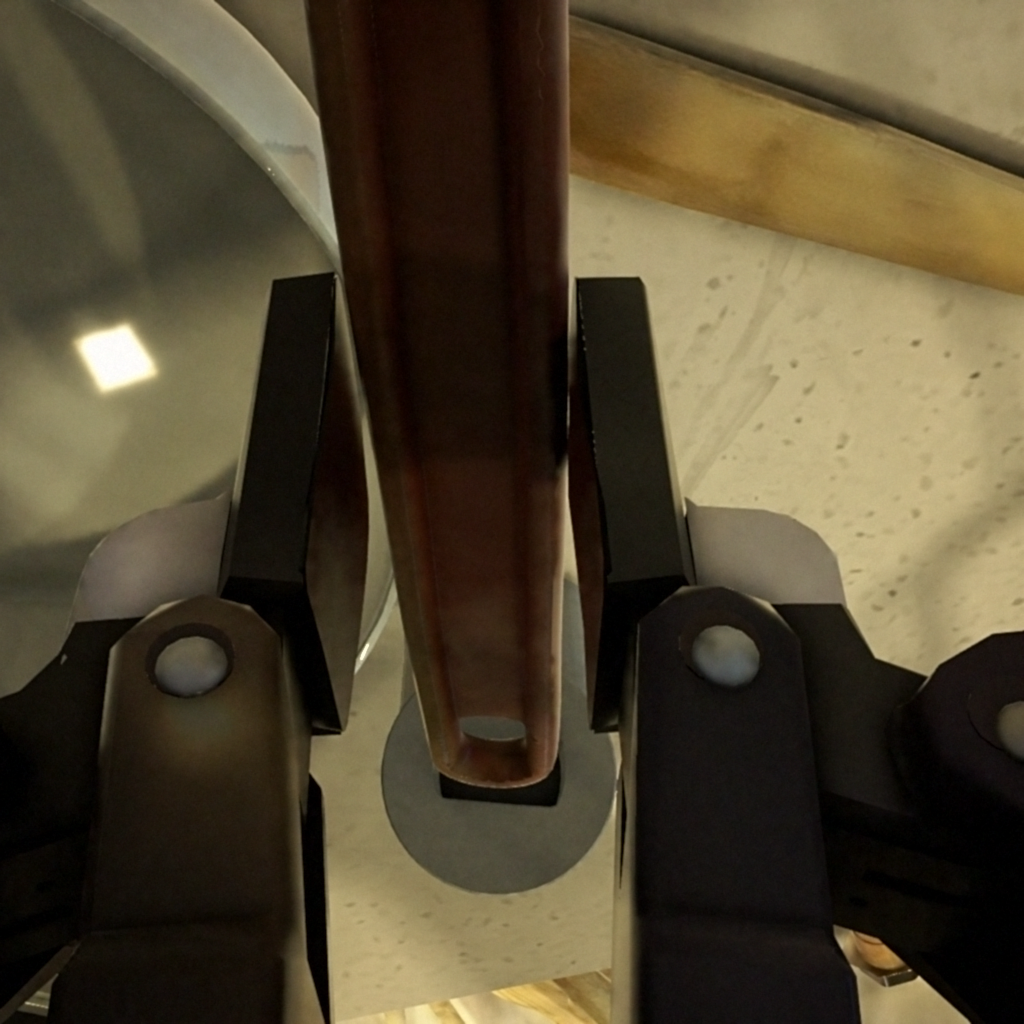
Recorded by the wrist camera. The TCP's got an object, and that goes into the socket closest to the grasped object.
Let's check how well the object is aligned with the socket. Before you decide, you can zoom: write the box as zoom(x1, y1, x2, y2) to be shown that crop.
zoom(330, 570, 740, 980)
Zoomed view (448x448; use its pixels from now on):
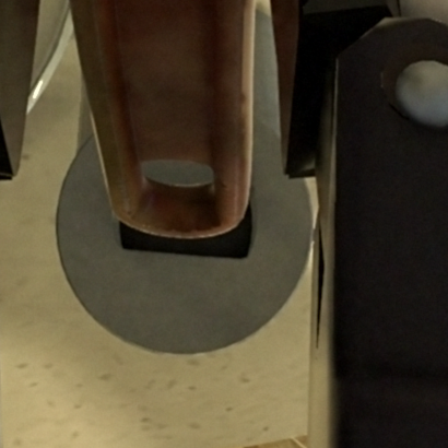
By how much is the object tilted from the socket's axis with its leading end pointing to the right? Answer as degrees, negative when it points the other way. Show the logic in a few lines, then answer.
Leading end at (181,218)
50 mm back along its center line: (171,65)
If it were straight, that would be at (176,183)
The difference has a component of 5.6 px to the left
At about 8.41 px/mm, that's 5.6 / 8.41 = 0.7 mm
Its tail end leans asin(0.7 / 50) = 1° that way, so its leading end points to the right
=> 1
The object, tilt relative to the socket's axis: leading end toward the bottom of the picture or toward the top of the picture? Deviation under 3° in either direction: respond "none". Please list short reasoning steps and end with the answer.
Leading end at (181,218)
50 mm back along its center line: (171,65)
If it were straight, that would be at (176,183)
The difference has a component of 120.0 px toward the top of the picture
At about 8.4 px/mm, that's 120.0 / 8.4 = 14.3 mm
Its tail end leans asin(14.3 / 50) = 17° that way, so its leading end points toward the bottom of the picture
=> Down
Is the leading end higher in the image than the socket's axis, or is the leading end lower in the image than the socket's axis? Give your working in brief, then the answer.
Leading end at (181,218), socket at (184,221)
Gap along the axis ≈ 35.0 mm
Pushed straight in, it lands at (183,234)
Its miss has a component of 13.1 px toward the bottom of the picture
Scale that way ≈ 5.72 px/mm
Offset = 13.1 / 5.72 = 2.3 mm
=> Lower
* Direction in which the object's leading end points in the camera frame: [0.01, 0.55, 0.84]
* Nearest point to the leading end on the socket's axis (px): (182,203)
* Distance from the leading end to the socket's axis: 2.3 mm
